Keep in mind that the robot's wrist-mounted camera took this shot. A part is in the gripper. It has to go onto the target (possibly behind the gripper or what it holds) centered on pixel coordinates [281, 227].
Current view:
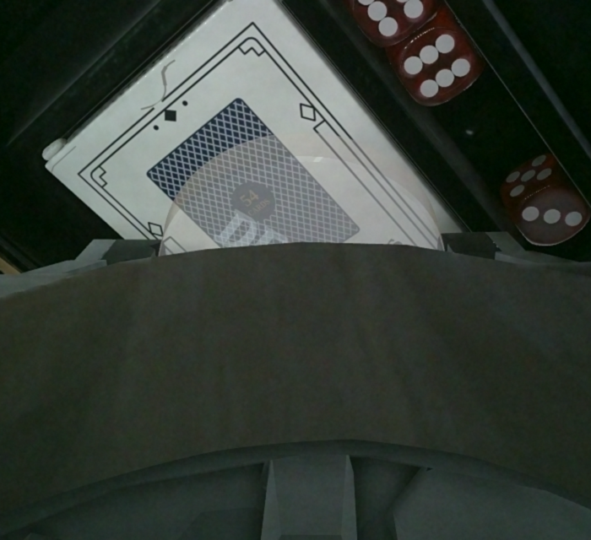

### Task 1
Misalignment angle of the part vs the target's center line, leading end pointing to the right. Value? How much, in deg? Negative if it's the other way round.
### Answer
-7
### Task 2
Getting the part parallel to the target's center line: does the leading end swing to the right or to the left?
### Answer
right
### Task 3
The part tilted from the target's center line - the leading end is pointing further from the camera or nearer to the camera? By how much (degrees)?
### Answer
nearer, 4°
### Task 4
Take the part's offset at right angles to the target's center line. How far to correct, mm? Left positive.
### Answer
5.8 mm
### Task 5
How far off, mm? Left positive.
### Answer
-5.8 mm
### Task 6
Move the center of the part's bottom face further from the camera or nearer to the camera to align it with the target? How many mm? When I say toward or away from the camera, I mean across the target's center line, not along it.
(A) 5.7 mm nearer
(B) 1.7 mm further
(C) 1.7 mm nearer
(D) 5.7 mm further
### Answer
C
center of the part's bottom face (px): [302, 252]
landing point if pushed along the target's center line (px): [304, 238]
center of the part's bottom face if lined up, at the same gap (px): [277, 240]
